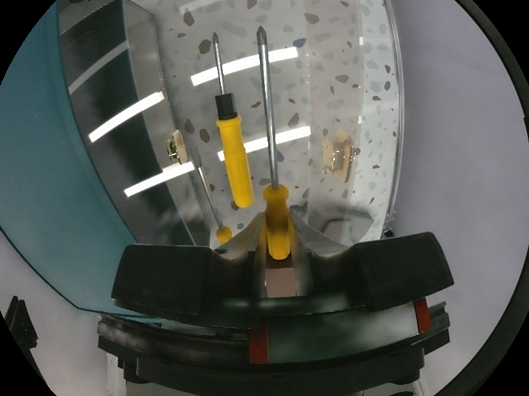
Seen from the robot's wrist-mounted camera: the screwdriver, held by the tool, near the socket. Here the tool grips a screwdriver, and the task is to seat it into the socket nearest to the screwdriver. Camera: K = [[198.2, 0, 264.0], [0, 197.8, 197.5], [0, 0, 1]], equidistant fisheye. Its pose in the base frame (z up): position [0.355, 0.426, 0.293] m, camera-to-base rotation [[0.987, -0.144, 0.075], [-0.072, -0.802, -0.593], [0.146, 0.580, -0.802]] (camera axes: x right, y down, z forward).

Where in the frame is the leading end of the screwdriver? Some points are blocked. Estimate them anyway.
(279, 252)

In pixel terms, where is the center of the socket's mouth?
(279, 253)

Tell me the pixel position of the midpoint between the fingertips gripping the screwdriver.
(276, 207)

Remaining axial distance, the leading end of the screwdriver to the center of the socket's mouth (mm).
4.9 mm

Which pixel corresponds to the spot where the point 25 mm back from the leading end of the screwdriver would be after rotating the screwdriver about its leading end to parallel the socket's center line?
(279, 233)

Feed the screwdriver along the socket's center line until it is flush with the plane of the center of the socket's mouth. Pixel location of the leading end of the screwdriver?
(279, 255)

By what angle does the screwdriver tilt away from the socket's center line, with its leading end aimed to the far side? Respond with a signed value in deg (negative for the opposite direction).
0

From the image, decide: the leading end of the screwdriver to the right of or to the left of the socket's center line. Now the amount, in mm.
0.2 mm left

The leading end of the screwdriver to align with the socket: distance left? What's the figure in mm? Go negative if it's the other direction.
-0.2

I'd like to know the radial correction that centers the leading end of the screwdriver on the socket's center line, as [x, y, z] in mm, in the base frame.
[0.7, 0.0, -2.7]

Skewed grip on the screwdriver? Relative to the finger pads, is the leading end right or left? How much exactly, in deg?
0°

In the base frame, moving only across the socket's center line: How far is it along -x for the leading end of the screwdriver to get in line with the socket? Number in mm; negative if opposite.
-0.7

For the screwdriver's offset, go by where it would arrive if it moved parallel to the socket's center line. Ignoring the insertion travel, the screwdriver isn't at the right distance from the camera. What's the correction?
Move it farther from the camera.

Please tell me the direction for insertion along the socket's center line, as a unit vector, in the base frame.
[0.00, -1.00, 0.00]

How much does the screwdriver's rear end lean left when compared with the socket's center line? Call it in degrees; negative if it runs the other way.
1
